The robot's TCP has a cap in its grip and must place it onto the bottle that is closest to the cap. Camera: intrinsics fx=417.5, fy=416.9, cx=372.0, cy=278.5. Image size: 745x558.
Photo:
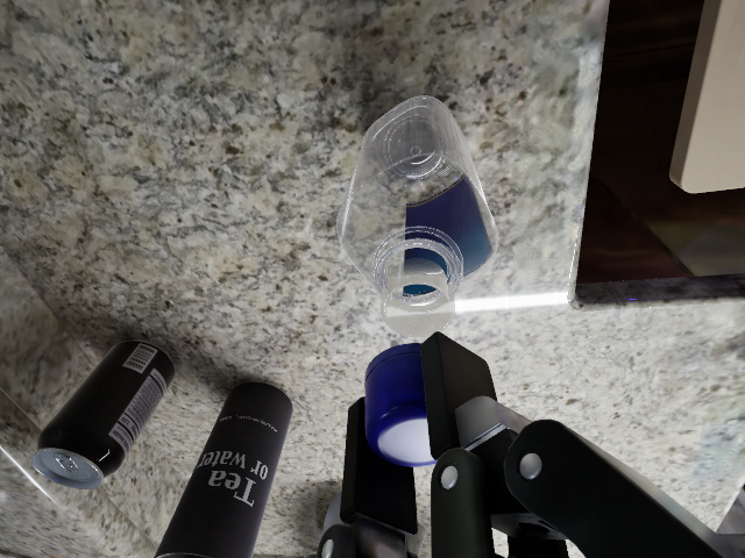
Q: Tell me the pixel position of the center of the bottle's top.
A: [417, 310]
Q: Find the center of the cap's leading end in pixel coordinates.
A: [412, 376]
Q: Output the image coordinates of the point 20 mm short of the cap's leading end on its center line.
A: [418, 431]
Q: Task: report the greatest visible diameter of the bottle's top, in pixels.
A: 75 px
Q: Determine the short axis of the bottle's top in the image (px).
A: 58 px
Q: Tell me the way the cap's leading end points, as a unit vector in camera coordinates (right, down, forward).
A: [-0.01, -0.58, 0.82]
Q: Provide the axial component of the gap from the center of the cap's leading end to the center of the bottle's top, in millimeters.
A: 18 mm
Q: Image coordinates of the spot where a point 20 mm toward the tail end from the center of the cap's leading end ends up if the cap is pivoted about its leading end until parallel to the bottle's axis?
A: [412, 430]
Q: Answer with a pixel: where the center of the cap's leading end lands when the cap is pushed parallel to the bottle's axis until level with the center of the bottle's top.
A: [412, 339]
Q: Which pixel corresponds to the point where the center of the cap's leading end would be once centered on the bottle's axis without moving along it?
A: [418, 346]
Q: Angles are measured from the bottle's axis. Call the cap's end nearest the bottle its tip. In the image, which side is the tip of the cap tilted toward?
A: Left
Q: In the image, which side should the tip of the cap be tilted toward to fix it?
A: Right
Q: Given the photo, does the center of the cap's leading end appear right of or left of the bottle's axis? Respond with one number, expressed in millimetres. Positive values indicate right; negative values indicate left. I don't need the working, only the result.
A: -2
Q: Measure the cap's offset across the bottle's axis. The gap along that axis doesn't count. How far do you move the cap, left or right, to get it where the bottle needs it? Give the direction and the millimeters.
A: 2 mm right
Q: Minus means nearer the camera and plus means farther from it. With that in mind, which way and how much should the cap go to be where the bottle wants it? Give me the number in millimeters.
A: -13 mm
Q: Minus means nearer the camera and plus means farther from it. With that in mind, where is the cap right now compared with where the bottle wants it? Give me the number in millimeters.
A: +13 mm
